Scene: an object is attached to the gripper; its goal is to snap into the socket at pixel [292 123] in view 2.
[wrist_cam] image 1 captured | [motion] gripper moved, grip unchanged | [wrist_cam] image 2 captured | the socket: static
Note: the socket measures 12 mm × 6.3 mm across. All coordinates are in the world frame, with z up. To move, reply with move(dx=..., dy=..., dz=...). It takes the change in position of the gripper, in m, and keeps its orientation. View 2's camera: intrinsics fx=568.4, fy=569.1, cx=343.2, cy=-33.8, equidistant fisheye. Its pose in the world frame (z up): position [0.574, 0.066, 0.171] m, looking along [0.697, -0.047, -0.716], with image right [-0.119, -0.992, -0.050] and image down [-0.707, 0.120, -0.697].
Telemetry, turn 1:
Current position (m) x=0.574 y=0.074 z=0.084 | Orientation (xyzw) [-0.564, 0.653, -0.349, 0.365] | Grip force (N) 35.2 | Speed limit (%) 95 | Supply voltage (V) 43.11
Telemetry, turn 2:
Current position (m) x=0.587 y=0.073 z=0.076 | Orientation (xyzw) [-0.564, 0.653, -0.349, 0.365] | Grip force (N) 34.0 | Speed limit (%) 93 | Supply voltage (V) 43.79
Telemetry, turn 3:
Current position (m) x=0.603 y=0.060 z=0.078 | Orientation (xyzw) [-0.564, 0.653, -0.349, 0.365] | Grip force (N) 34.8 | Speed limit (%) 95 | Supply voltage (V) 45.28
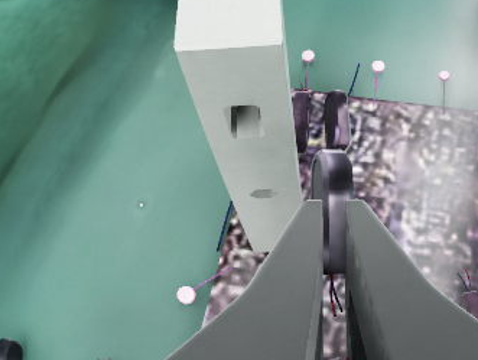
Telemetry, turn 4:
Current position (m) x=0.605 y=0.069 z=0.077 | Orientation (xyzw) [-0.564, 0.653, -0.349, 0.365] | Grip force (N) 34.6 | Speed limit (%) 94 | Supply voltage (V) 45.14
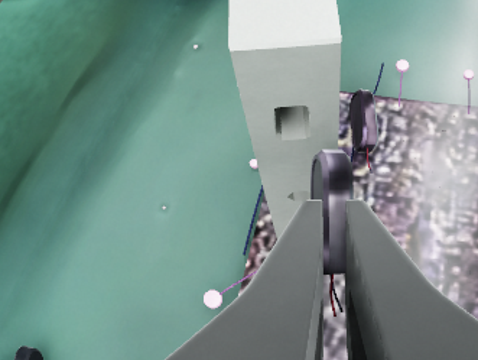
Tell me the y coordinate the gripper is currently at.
0.069 m

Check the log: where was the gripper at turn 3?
x=0.603 y=0.060 z=0.078

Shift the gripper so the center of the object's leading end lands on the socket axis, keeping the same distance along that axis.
move(dx=0.000, dy=0.006, dz=0.002)

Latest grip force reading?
34.6 N
